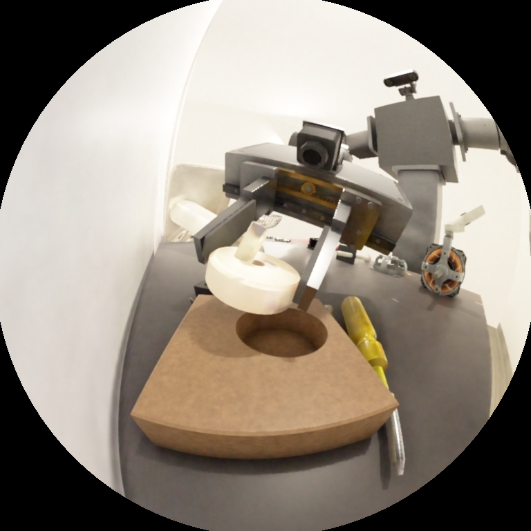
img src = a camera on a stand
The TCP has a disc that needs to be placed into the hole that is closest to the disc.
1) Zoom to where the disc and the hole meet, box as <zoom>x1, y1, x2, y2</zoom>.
<zoom>150, 180, 390, 420</zoom>
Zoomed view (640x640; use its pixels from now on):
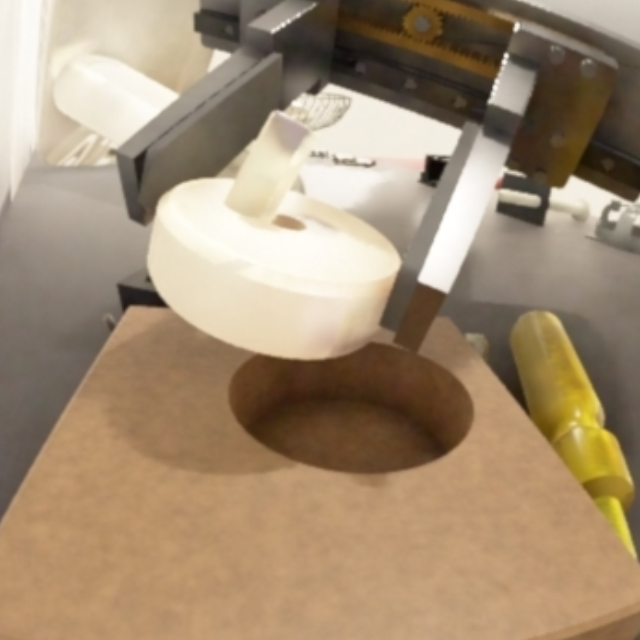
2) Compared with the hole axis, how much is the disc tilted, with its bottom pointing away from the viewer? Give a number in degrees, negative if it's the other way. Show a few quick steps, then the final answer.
If it were straight, the disc would be seen about 69° from end-on
It's seen about 63° from end-on
Its upper end leans 69 - 63 = 6° toward the viewer, so its bottom points away from the viewer
Answer: 6
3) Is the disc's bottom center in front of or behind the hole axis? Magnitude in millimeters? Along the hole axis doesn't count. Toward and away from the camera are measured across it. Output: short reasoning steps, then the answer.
Bottom at x=266, y=287, hole at x=352, y=392
Gap along the axis ≈ 16.4 mm
Pushed straight in, it lands at x=263, y=371
Its miss has a component of 14.4 px away from the viewer
Scale that way ≈ 2.91 px/mm
Offset = 14.4 / 2.91 = 4.9 mm
Answer: 4.9 mm behind
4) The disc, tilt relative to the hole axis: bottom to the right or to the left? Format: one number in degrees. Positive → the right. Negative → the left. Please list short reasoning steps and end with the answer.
Bottom at x=266, y=287
20 mm back along its center line: x=300, y=176
If it were straight, that would be at x=272, y=169
The difference has a component of 28.9 px to the right
At about 6.34 px/mm, that's 28.9 / 6.34 = 4.6 mm
Its upper end leans asin(4.6 / 20) = 13° that way, so its bottom points to the left
Answer: -13
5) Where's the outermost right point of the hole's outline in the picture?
x=471, y=396
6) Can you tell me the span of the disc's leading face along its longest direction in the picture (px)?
241
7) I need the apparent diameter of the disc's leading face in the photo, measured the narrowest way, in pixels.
112
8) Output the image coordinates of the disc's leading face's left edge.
x=153, y=252
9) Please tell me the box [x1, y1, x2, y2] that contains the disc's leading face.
[146, 234, 381, 363]
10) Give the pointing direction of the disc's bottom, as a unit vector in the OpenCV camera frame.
[-0.29, 0.90, 0.32]
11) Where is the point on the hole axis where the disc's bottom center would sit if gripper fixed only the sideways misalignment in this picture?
x=362, y=305
